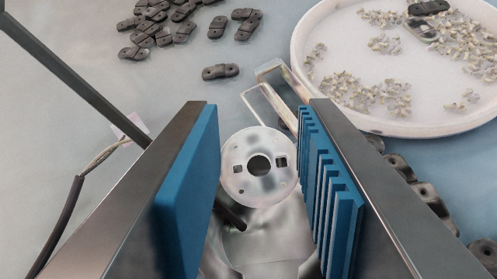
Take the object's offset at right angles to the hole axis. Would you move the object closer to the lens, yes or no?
Yes

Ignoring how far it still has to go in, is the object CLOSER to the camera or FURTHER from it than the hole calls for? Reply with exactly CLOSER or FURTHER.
FURTHER

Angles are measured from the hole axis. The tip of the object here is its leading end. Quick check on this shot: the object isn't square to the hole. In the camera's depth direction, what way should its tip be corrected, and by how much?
Toward the camera, 17°
